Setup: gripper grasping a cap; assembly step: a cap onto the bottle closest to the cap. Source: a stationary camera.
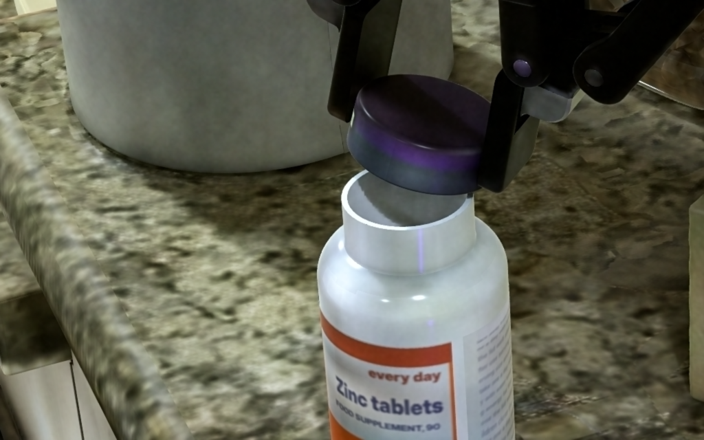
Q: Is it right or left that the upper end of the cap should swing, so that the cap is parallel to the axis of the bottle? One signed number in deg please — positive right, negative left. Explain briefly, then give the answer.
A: Lower end at (420, 155)
10 mm back along its center line: (429, 122)
If it were straight, that would be at (418, 122)
The difference has a component of 10.6 px right
At about 3.9 px/mm, that's 10.6 / 3.9 = 2.7 mm
Its upper end leans asin(2.7 / 10) = 16° that way, so its lower end points left
So: -16

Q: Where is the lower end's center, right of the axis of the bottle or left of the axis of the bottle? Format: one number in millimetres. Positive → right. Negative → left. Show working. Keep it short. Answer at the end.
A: Lower end at (420, 155), bottle at (407, 194)
Gap along the axis ≈ 5.8 mm
Pushed straight on, it lands at (422, 174)
Its miss has a component of 16.1 px right
Scale that way ≈ 3.87 px/mm
Offset = 16.1 / 3.87 = 4.2 mm
So: 4.2

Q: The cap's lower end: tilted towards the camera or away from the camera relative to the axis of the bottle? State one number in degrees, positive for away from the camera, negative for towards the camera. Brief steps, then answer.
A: If it were straight, the cap would be seen about 59° from end-on
It's seen about 61° from end-on
Its upper end leans 61 - 59 = 2° away from the camera, so its lower end points towards the camera
So: -2

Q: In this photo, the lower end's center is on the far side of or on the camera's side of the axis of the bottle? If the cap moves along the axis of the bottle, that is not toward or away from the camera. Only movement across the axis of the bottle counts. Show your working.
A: Lower end at (420, 155), bottle at (407, 194)
Gap along the axis ≈ 5.8 mm
Pushed straight on, it lands at (422, 174)
Its miss has a component of 18.2 px away from the camera
Scale that way ≈ 2.04 px/mm
Offset = 18.2 / 2.04 = 8.9 mm
So: Far side
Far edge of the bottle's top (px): (405, 159)
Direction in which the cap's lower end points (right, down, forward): [-0.21, 0.84, 0.51]
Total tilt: 16 degrees
